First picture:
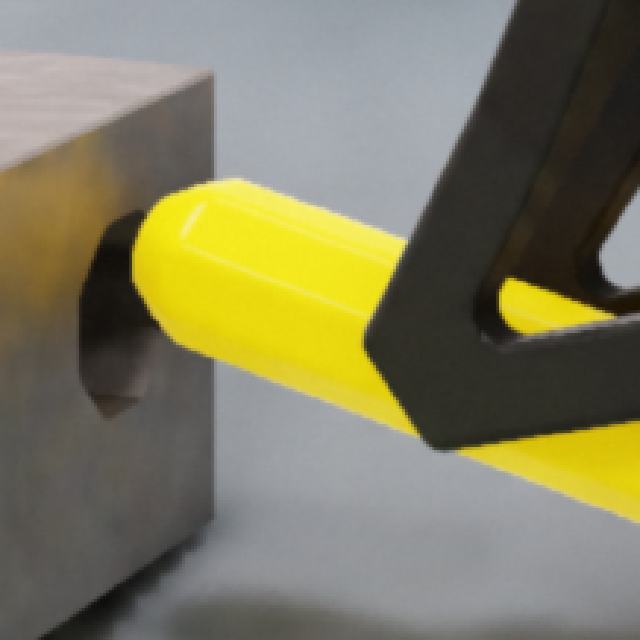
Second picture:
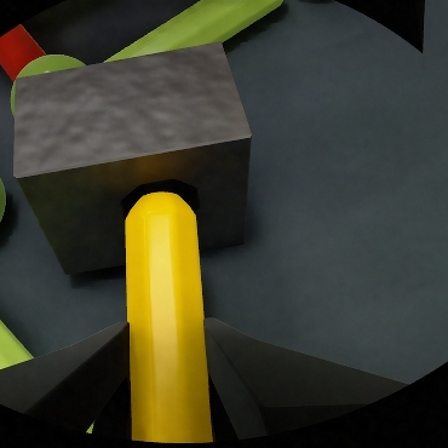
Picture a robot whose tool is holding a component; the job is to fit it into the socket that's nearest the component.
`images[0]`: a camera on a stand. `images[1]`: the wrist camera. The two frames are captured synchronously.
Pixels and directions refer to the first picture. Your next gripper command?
Tilt the component's rear end 13 deg up in the image and 3 deg away from the camera, pivoting on its leading end. Shift the component 8.2 mm down in the image and 2.4 mm away from the camera. Then slide it straight in.

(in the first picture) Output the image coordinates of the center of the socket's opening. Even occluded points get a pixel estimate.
[123, 314]

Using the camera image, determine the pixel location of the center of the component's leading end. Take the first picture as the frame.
[158, 242]

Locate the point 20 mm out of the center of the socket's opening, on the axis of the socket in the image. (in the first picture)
[292, 335]

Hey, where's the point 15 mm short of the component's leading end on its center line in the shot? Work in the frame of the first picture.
[276, 286]

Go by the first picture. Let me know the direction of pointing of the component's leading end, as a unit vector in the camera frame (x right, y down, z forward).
[-0.84, -0.31, 0.44]

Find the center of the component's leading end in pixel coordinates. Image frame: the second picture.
[160, 199]

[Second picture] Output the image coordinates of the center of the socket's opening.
[160, 204]

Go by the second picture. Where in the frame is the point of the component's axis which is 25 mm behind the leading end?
[164, 295]

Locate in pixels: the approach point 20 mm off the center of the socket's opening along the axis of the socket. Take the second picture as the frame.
[172, 269]

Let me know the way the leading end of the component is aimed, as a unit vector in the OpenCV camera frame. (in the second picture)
[-0.03, -0.91, 0.42]

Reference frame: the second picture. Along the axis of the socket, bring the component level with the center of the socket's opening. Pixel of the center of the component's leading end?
[157, 186]

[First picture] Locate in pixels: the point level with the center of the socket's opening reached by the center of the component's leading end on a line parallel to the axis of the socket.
[123, 238]

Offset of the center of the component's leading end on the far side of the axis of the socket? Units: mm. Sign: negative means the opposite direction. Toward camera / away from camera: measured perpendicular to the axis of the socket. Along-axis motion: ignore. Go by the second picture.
-8.6

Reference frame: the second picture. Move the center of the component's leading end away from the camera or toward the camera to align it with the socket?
away

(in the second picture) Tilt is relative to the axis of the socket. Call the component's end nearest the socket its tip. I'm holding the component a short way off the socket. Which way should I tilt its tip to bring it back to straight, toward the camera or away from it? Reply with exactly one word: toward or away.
away

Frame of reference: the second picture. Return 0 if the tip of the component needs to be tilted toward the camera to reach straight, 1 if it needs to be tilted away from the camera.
1
